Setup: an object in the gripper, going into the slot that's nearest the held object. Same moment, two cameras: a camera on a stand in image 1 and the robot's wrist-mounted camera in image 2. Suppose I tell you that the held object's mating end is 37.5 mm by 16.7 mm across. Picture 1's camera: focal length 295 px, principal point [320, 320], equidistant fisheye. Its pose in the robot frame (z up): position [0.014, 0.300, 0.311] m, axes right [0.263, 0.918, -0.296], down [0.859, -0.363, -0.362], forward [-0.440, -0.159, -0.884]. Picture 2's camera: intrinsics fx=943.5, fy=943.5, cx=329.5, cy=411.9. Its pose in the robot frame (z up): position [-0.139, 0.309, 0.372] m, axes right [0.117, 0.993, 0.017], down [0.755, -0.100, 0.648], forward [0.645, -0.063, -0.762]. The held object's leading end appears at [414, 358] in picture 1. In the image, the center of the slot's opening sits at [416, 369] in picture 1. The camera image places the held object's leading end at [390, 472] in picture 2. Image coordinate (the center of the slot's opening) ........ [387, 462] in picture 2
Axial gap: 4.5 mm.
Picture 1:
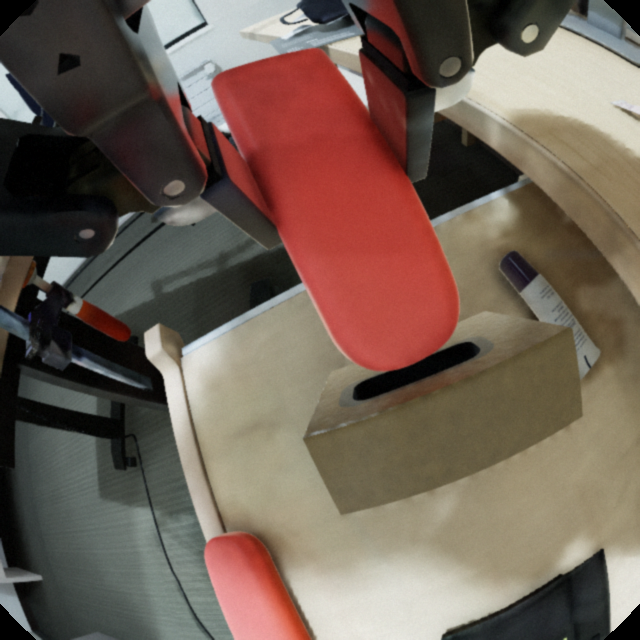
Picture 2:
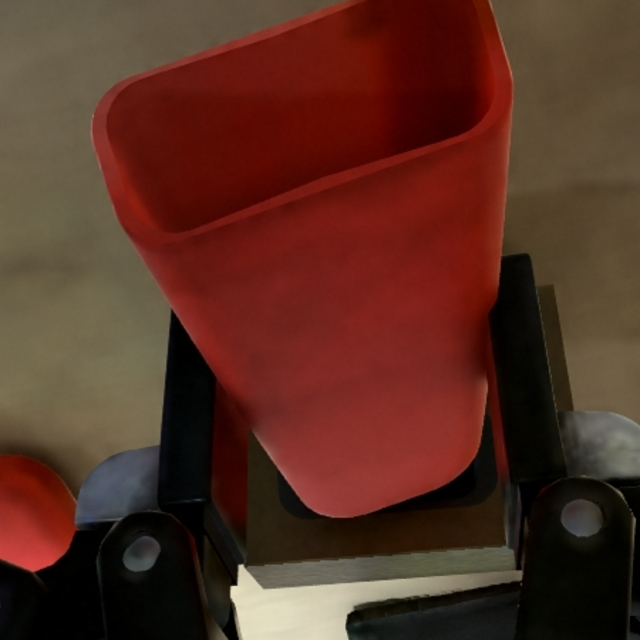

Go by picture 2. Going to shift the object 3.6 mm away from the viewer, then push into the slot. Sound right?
No. Swing the object's rear end 2° to the right and 3° toward the viewer, pivoting on its leading end. Twist it 15° clockwise, as seen from its rear end. Then make that move, and guide it straight in.

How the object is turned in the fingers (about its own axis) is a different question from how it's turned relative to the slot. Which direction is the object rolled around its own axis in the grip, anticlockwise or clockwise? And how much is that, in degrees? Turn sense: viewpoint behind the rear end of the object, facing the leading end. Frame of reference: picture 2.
anticlockwise, 16°
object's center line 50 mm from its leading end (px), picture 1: [338, 192]
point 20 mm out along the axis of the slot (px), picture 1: [392, 303]
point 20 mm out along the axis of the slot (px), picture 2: [383, 430]
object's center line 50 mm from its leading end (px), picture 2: [363, 363]
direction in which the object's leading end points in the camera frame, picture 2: [0.14, 0.40, 0.91]
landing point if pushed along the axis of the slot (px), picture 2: [390, 478]
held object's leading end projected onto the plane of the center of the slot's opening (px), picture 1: [419, 372]

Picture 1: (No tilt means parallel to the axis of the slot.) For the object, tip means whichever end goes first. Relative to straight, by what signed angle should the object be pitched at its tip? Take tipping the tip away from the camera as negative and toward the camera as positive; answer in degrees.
-3°
